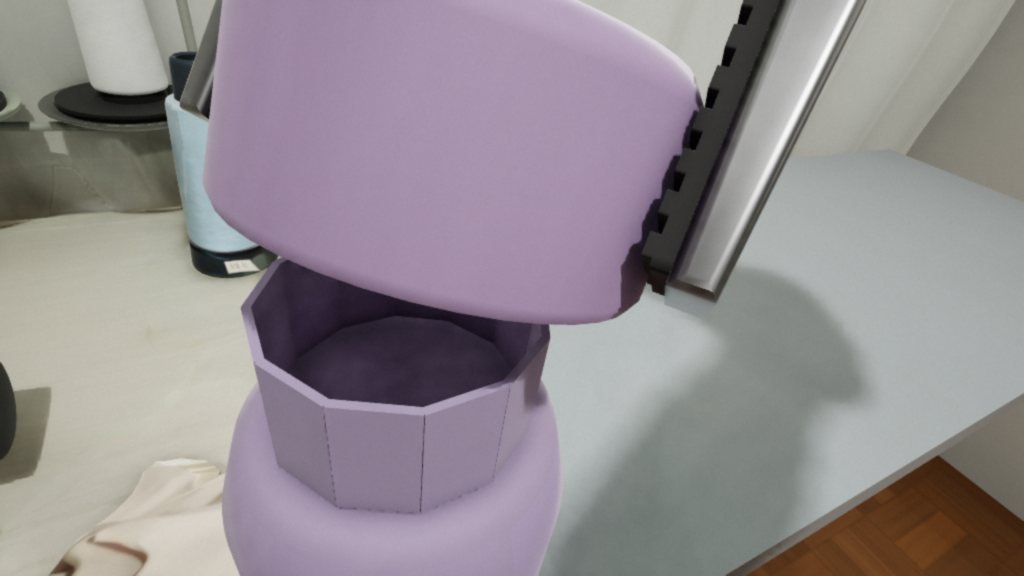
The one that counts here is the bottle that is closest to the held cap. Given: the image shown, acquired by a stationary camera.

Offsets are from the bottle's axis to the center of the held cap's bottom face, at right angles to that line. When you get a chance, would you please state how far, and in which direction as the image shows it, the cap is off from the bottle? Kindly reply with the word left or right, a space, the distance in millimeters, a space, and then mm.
right 4.6 mm
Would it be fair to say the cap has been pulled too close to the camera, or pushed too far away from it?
pulled
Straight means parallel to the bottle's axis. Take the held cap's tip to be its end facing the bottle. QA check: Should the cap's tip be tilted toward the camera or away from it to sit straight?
The tip should be tilted 16.9° away from the camera.
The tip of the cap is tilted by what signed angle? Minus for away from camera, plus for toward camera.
+16.9°
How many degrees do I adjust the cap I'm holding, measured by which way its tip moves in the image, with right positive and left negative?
11.5°
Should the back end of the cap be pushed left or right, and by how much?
Left, 11.5°
